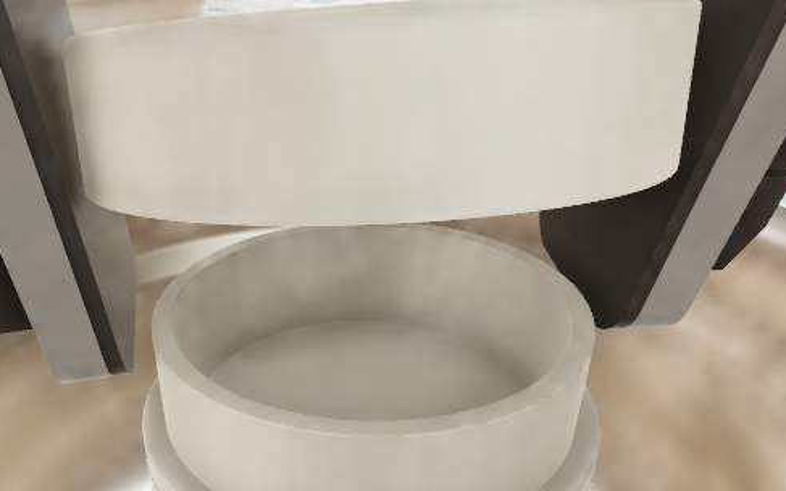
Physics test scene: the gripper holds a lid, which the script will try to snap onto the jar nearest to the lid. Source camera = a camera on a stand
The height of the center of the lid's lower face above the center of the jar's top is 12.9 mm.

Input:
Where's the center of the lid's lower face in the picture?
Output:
(367, 168)
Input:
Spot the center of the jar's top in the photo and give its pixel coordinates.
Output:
(366, 302)
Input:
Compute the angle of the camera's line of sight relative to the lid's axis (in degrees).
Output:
82°
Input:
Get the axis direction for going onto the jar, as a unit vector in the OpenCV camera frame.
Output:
[0.04, 0.82, 0.56]
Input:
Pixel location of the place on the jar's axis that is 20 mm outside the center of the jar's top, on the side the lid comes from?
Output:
(372, 92)
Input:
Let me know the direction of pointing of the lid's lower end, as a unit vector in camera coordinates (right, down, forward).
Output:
[0.06, 0.92, 0.40]
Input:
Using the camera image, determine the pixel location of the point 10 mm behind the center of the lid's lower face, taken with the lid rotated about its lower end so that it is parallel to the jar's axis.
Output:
(370, 51)
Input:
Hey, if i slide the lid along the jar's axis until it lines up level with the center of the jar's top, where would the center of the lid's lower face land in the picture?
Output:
(364, 294)
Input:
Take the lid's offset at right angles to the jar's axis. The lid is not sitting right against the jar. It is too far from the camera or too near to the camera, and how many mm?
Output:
Too far from the camera, by 1.8 mm.
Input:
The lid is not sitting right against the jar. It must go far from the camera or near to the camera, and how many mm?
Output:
Near to the camera, by 1.8 mm.
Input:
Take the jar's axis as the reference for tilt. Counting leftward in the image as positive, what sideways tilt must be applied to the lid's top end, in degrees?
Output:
-2°
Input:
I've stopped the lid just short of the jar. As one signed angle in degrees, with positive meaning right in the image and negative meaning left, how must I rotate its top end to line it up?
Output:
2°
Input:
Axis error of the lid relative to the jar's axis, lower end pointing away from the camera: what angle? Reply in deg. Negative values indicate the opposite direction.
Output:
-11
